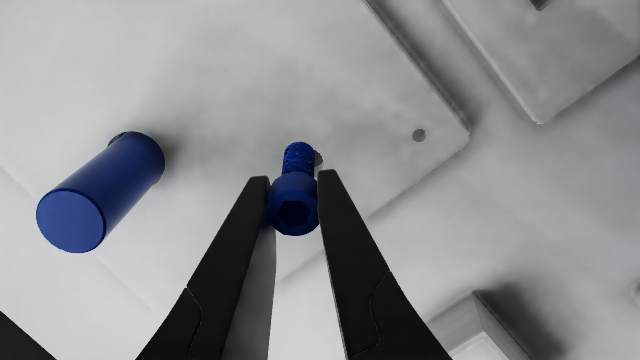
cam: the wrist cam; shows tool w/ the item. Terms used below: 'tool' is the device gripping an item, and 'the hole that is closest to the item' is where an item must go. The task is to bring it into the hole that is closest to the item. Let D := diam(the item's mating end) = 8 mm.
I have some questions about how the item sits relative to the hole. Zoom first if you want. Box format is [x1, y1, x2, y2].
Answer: [250, 70, 400, 220]
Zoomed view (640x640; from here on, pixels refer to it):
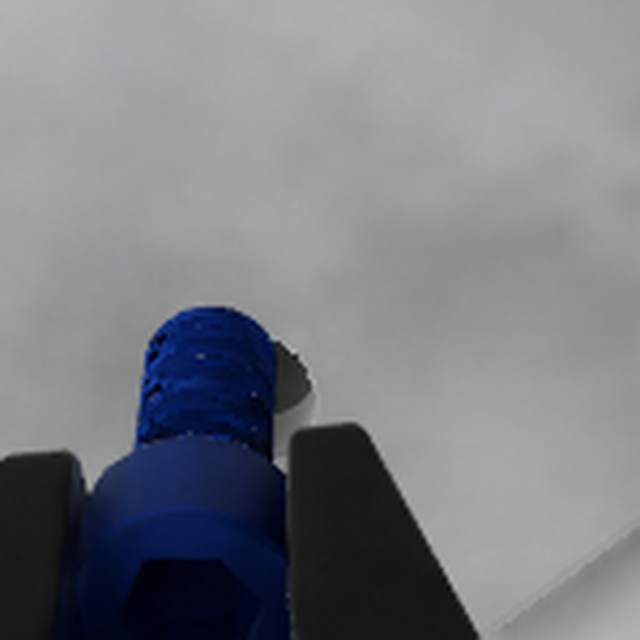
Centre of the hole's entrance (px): (246, 400)
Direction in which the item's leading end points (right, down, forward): [0.01, -0.50, 0.86]
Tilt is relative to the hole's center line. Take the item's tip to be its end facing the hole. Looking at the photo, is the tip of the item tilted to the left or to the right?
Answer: To the left.
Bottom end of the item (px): (211, 359)
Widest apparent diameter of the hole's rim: 135 px
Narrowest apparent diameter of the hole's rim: 126 px
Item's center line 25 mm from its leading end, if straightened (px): (163, 512)
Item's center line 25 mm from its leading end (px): (192, 579)
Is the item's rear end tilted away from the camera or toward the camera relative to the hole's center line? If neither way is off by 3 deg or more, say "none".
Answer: Away
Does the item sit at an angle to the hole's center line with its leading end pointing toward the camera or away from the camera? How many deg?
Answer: Toward, 7.9 deg
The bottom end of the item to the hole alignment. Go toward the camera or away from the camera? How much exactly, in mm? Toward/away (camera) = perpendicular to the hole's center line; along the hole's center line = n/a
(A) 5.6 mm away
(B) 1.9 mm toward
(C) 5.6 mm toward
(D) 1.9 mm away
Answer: A
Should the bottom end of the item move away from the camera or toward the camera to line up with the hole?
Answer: Away
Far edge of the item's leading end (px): (195, 415)
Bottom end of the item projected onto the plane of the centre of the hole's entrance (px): (226, 310)
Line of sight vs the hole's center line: 20.2 deg
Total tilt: 9.6 deg
